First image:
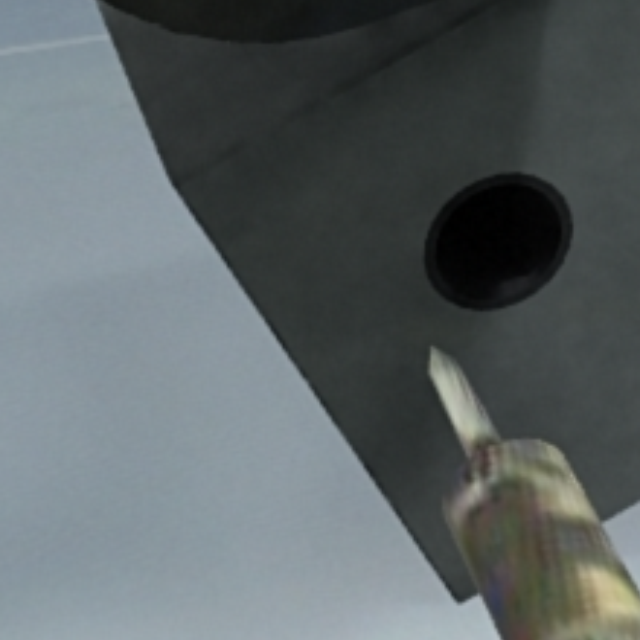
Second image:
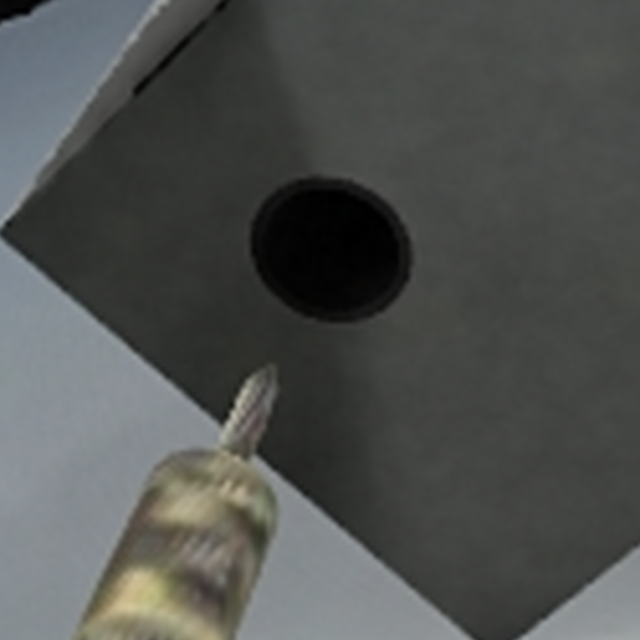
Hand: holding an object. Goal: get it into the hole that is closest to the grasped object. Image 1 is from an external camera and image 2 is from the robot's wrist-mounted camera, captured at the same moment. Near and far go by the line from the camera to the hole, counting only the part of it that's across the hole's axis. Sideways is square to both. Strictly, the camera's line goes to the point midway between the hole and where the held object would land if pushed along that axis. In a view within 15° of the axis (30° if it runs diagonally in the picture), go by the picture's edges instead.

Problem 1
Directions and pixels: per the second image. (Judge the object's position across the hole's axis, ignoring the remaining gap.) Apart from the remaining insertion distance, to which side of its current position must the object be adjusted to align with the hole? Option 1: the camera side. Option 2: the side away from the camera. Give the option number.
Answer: 1
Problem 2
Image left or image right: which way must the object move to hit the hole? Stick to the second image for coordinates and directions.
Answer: Image right
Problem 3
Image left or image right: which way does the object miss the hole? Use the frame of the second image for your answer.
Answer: Image left
